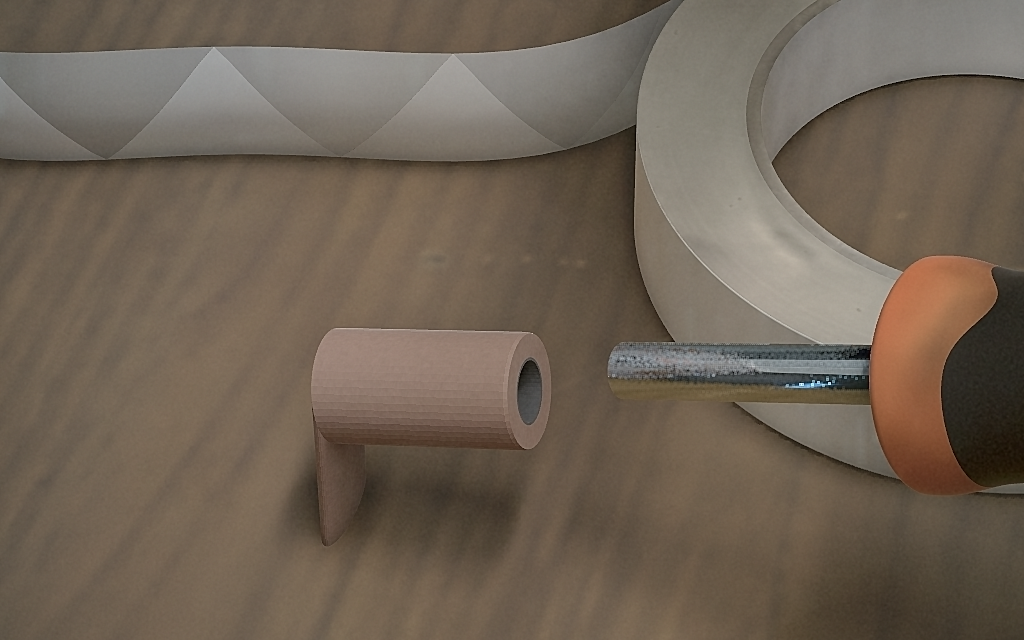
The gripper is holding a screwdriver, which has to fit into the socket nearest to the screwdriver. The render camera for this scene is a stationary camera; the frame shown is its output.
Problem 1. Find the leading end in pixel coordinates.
(622, 370)
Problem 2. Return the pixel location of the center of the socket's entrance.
(529, 391)
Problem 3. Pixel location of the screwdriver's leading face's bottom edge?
(622, 399)
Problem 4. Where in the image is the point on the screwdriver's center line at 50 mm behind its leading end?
(927, 375)
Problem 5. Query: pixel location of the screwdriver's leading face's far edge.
(638, 370)
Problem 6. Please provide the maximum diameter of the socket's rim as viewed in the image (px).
62 px
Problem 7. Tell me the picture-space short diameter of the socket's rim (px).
23 px
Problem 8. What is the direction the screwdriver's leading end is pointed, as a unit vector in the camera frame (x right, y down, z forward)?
[-0.81, 0.00, 0.58]
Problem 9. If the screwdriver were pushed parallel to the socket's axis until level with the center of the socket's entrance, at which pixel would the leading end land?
(544, 368)
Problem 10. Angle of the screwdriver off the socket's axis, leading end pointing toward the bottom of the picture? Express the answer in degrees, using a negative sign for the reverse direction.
0
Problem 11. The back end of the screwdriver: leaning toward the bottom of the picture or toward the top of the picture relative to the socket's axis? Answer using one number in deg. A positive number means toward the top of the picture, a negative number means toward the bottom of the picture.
0
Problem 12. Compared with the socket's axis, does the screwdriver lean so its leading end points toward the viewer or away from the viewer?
Away
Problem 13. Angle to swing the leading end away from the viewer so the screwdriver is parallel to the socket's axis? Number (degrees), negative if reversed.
-13
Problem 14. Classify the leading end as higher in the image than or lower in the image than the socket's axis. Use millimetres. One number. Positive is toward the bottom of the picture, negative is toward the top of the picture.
-3.4
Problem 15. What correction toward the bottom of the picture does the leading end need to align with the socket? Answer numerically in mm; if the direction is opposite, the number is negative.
3.4
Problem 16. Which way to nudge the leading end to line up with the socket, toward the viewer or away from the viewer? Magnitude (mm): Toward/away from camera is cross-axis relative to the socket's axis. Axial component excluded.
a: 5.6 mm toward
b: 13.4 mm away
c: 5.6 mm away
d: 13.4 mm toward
a
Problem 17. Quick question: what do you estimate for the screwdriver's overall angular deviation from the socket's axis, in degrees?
13°
